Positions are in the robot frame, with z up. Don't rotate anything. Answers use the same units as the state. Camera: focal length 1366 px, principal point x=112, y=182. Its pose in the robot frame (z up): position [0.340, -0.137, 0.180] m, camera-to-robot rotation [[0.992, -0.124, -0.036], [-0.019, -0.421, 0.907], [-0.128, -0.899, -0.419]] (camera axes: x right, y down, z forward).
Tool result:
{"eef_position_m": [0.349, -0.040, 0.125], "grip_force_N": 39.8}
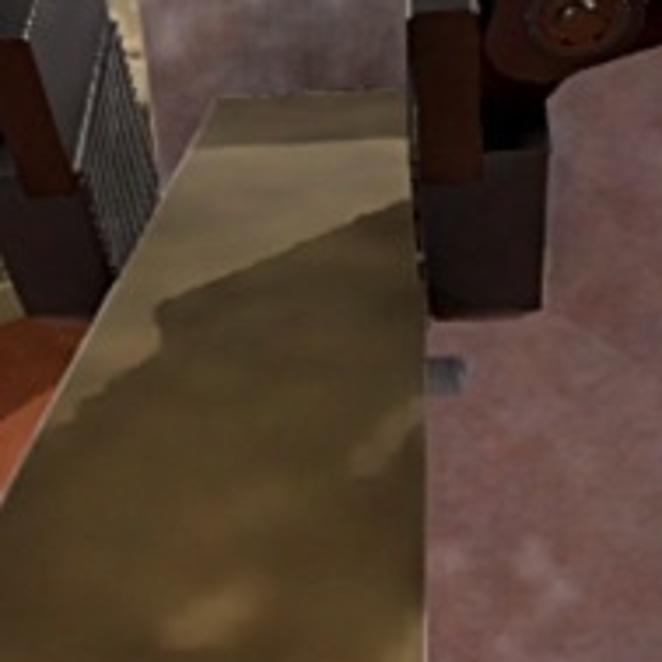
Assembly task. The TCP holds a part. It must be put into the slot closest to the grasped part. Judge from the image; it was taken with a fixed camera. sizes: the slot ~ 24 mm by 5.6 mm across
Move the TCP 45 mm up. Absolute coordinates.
[0.349, -0.040, 0.170]

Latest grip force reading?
39.8 N
